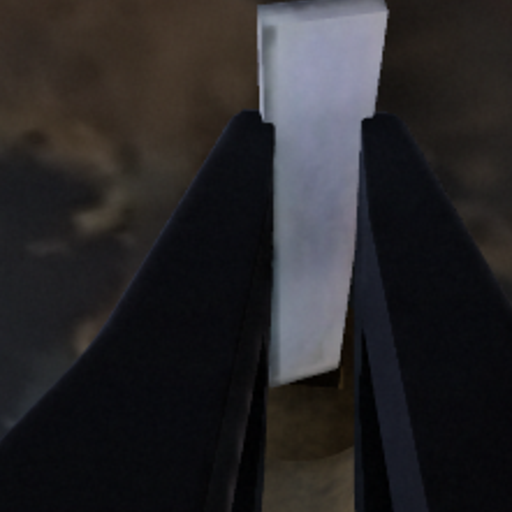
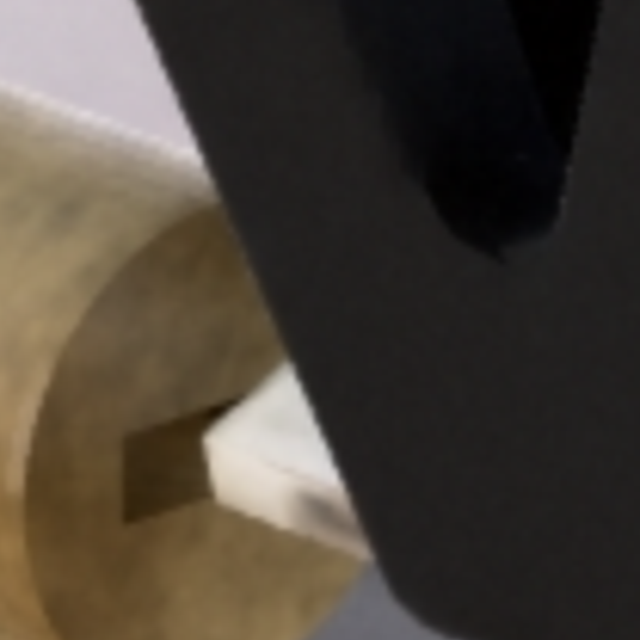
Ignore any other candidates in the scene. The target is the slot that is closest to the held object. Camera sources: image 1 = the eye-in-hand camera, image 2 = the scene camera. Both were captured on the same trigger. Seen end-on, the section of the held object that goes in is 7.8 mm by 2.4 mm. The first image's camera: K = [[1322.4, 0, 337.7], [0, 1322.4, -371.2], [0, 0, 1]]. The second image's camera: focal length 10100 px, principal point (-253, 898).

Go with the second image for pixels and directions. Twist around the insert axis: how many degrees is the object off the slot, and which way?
12°, counterclockwise
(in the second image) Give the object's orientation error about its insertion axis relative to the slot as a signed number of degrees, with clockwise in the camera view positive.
-12°
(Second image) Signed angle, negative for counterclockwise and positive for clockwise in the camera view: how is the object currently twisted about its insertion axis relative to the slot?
-12°
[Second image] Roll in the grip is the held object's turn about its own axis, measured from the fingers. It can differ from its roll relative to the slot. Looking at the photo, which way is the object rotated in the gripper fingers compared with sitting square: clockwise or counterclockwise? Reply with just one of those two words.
counterclockwise
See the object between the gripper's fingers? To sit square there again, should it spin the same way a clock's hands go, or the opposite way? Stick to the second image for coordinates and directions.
It should spin the same way as a clock's hands, by 11°.
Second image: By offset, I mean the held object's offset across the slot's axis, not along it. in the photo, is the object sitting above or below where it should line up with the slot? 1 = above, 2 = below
1
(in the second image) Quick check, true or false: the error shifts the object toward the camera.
True
